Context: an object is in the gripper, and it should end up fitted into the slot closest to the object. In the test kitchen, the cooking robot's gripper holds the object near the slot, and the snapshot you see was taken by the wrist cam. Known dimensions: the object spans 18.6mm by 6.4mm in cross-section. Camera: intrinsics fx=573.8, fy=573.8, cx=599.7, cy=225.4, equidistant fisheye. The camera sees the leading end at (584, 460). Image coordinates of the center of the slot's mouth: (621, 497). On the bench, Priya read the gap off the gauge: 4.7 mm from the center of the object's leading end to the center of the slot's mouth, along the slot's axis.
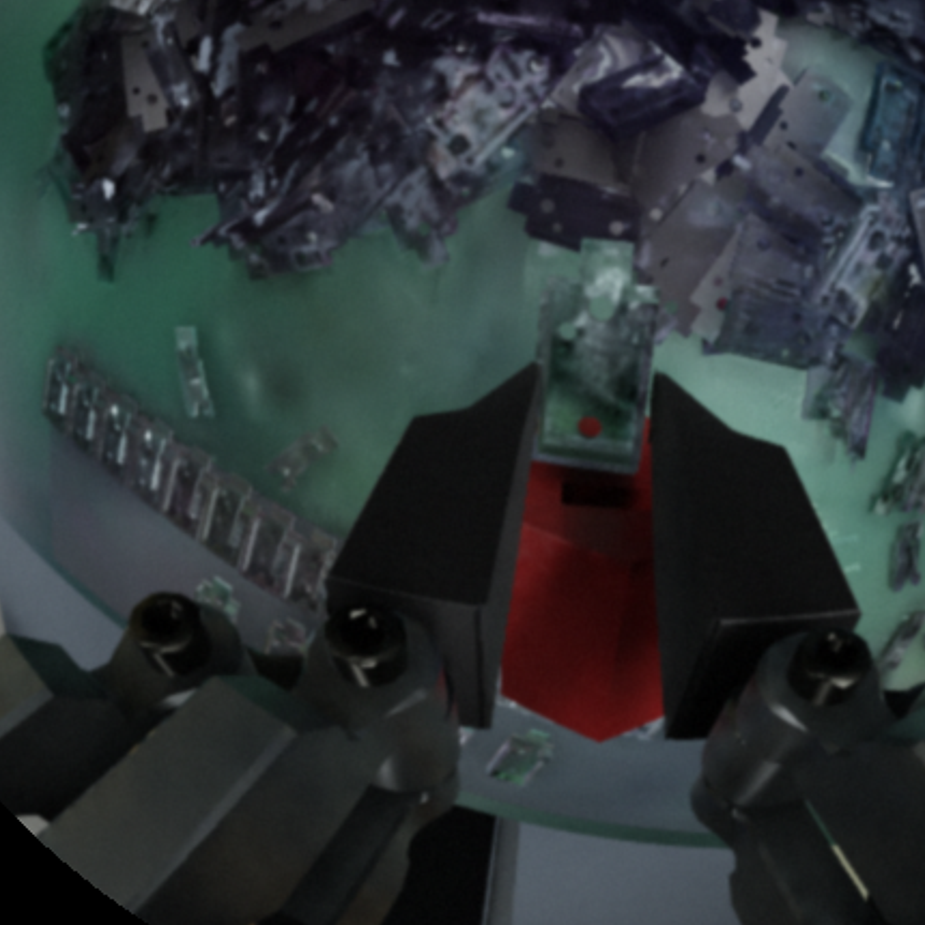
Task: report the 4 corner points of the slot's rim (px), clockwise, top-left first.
(562, 482), (676, 490), (684, 511), (560, 503)
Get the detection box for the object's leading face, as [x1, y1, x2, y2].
[527, 445, 640, 475]
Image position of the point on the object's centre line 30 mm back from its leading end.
(601, 289)
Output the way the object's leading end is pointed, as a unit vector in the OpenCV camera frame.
[-0.10, 1.00, 0.02]
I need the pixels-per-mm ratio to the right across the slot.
6.0
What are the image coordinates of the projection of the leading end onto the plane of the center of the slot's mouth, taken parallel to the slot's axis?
(582, 484)
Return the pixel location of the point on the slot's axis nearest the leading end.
(624, 473)
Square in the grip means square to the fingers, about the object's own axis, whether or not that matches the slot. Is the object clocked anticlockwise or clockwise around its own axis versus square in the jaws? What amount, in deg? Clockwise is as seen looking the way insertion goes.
clockwise, 8°
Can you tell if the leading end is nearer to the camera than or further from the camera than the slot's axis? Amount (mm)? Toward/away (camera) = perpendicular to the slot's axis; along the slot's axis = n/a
further, 3.5 mm
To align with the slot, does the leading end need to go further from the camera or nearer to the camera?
nearer
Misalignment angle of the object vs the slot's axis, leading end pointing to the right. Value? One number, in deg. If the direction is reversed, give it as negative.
+1
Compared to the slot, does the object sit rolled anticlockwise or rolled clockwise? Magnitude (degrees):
clockwise, 9°
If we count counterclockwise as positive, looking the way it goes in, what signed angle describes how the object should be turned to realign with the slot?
9°
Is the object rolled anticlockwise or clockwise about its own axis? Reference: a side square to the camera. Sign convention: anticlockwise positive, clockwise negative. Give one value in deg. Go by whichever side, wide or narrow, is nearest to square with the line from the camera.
-6
